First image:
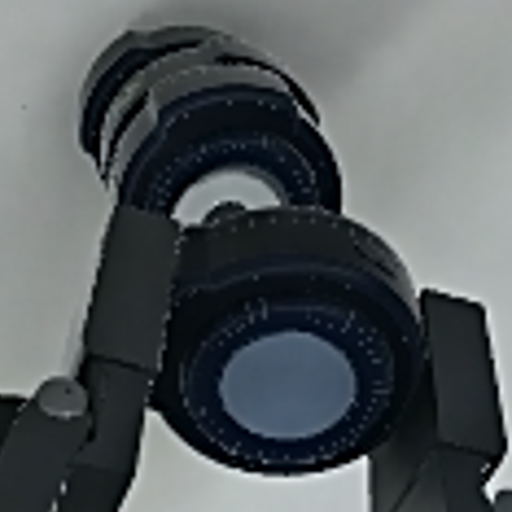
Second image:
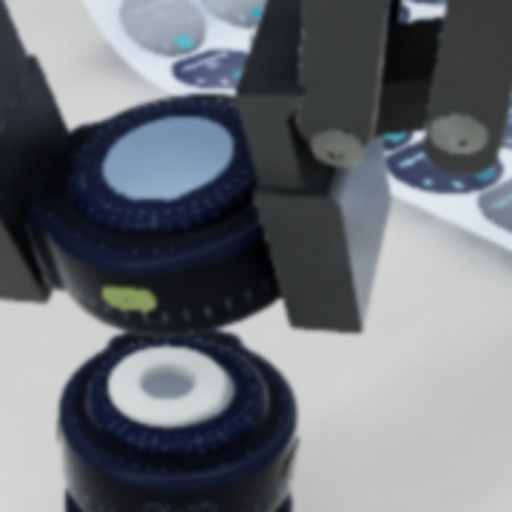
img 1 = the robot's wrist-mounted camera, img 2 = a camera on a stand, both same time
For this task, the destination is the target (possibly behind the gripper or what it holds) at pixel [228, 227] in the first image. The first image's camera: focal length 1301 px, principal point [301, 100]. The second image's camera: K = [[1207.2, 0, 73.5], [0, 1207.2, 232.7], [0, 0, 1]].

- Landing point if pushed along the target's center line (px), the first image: [244, 235]
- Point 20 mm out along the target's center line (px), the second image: [164, 239]
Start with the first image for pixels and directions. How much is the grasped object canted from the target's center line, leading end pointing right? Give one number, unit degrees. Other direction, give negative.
12.9
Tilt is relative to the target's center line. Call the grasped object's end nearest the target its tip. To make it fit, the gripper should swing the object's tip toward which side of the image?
Left
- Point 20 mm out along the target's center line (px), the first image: [259, 302]
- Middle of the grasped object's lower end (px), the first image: [277, 313]
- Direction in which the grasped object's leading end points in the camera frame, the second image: [0.25, 0.75, 0.62]
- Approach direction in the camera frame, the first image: [-0.22, -0.32, 0.92]
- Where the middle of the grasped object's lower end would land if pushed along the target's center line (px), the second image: [183, 387]
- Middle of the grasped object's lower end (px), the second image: [181, 242]
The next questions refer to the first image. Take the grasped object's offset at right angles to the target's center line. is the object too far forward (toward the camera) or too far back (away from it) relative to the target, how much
too far back, 2.0 mm
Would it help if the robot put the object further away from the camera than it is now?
No
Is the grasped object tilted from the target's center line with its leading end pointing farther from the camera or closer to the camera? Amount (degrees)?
Closer, 4.5°
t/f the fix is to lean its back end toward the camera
true
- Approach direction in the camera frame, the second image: [0.06, 0.85, 0.52]
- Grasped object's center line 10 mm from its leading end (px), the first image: [279, 372]
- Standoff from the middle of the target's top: 20.4 mm
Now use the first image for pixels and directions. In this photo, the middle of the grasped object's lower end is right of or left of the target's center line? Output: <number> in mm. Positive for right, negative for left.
1.3
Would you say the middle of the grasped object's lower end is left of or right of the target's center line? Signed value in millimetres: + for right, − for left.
1.3
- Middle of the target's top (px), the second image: [167, 379]
